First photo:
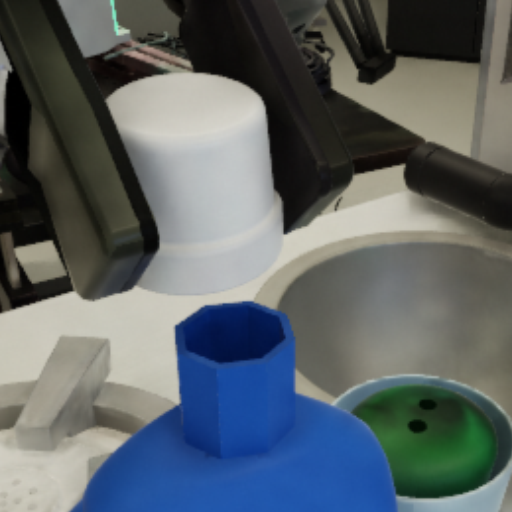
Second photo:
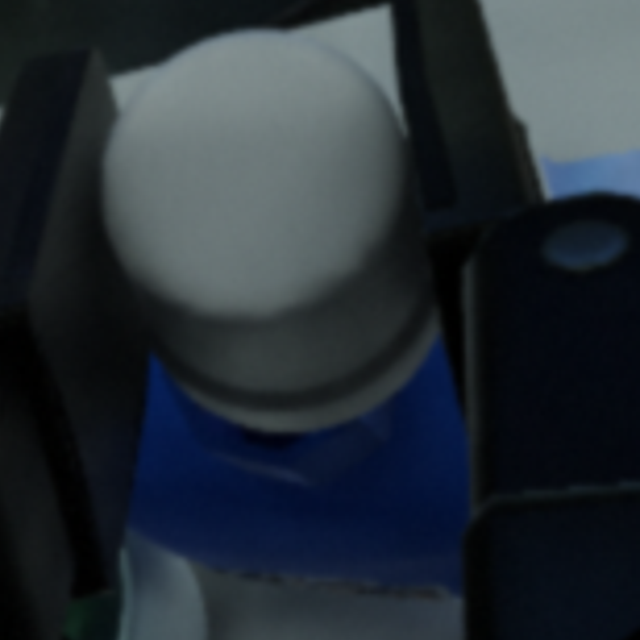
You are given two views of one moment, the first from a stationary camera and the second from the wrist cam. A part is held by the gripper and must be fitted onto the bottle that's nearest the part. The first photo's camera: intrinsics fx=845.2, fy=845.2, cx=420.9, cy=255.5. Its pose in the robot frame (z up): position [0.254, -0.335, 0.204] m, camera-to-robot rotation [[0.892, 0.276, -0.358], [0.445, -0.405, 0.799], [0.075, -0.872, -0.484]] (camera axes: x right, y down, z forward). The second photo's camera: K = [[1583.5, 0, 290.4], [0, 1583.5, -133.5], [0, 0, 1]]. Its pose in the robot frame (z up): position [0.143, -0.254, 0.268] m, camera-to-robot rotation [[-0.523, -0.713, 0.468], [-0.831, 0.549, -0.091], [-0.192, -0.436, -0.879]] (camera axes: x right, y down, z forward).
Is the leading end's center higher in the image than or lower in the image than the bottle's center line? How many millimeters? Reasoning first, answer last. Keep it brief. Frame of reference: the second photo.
Leading end at (293,270), bottle at (267,352)
Gap along the axis ≈ 19.7 mm
Pushed straight on, it lands at (334,315)
Its miss has a component of 34.5 px toward the top of the picture
Scale that way ≈ 11.25 px/mm
Offset = 34.5 / 11.25 = 3.1 mm
Final answer: Higher, 3.1 mm
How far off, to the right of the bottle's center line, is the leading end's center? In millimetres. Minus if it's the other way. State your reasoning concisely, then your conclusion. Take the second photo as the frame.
Leading end at (293,270), bottle at (267,352)
Gap along the axis ≈ 19.7 mm
Pushed straight on, it lands at (334,315)
Its miss has a component of 67.4 px to the right
Scale that way ≈ 10.77 px/mm
Offset = 67.4 / 10.77 = 6.3 mm
Final answer: 6.3
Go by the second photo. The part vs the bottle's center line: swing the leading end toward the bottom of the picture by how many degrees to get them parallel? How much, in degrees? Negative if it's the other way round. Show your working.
Leading end at (293,270)
20 mm back along its center line: (256,180)
If it were straight, that would be at (239,208)
The difference has a component of 27.7 px toward the top of the picture
At about 14.2 px/mm, that's 27.7 / 14.2 = 2.0 mm
Its rear end leans asin(2.0 / 20) = 6° that way, so its leading end points toward the bottom of the picture
Final answer: -6
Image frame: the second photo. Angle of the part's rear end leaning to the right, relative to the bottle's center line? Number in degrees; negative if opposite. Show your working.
Leading end at (293,270)
20 mm back along its center line: (256,180)
If it were straight, that would be at (239,208)
The difference has a component of 16.4 px to the right
At about 14.06 px/mm, that's 16.4 / 14.06 = 1.2 mm
Its rear end leans asin(1.2 / 20) = 3° that way, so its leading end points to the left
Final answer: 3
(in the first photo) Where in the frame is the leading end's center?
(197,244)
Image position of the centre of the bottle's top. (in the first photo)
(234,332)
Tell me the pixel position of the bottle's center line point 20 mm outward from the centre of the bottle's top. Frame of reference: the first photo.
(230,225)
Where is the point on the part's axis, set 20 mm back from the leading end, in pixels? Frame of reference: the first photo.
(185,123)
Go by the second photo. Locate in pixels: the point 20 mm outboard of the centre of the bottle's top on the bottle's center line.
(216,311)
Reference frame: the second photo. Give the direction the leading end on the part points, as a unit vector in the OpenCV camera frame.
[0.13, 0.53, 0.84]
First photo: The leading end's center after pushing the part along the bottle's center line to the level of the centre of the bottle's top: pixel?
(203,351)
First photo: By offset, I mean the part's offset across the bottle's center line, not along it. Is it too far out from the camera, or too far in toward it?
Too far in toward the camera, 4.8 mm.
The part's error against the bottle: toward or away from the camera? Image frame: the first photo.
Toward
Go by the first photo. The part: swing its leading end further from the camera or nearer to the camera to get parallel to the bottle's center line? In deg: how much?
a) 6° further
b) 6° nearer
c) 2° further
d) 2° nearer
b
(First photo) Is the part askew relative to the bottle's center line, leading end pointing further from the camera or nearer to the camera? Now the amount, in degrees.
Further, 6°
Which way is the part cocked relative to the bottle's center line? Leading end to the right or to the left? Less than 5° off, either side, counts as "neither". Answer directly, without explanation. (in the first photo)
neither
